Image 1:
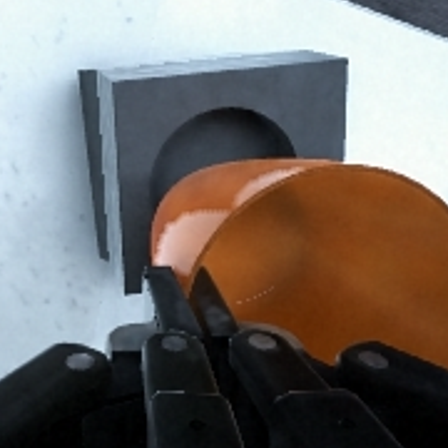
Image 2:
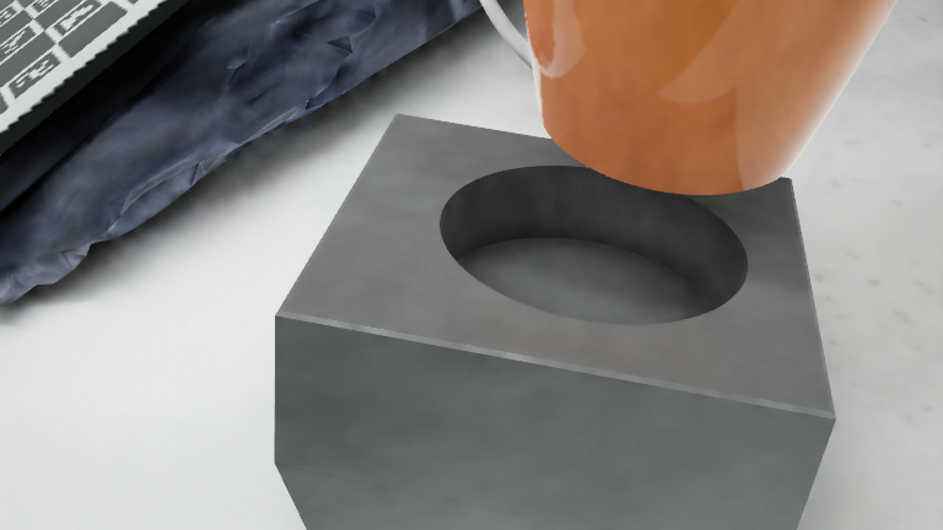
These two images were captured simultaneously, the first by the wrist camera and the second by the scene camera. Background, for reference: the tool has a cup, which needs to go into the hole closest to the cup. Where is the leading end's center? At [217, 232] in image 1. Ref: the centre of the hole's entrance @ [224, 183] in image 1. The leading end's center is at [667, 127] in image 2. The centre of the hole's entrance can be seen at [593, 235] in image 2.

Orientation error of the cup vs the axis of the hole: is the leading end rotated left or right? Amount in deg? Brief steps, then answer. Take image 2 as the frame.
Leading end at [667, 127]
20 mm back along its center line: [688, 29]
If it were straight, that would be at [689, 26]
The difference has a component of 0.4 px left
At about 5.63 px/mm, that's 0.4 / 5.63 = 0.1 mm
Its tail end leans asin(0.1 / 20) = 0° that way
Final answer: 0°
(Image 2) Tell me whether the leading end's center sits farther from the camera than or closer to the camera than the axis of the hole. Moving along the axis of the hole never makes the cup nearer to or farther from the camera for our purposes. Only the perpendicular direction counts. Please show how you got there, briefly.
Image 2: leading end at [667, 127], hole at [593, 235]
Image 1: leading end at [217, 232], hole at [224, 183]
Let g be the gap along the axis, d the offset away from image 2's camera, and s the offset to the right in image 2
s ≈ 9.8 mm
In image 2 it looks 22.8 mm out along the axis: 0.87 g + 0.49 d - 0.01 s = 22.8
In image 1 it looks 15.3 mm across the axis (down is positive): 0.75 d + 0.66 s = 15.3
Solving: g = 19.7 mm, d = 11.8 mm
Final answer: Farther
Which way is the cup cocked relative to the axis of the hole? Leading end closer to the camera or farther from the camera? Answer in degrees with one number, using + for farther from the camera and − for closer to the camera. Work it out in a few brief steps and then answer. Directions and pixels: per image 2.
If it were straight, the cup would be seen about 67° from end-on
It's seen about 62° from end-on
Its tail end leans 67 - 62 = 5° closer to the camera, so its leading end points farther from the camera
Final answer: 5
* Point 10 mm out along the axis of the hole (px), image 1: [234, 191]
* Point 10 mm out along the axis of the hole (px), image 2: [601, 189]
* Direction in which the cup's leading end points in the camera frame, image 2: [-0.08, 0.80, 0.60]
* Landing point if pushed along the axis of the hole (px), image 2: [648, 217]
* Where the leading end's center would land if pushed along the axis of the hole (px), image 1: [199, 214]
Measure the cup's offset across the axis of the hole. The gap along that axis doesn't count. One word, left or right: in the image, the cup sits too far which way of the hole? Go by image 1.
left
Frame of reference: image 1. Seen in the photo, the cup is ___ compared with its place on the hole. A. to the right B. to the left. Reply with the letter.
B
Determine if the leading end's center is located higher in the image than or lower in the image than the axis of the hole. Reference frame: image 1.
Lower
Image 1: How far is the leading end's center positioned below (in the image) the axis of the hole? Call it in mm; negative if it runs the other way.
12.1
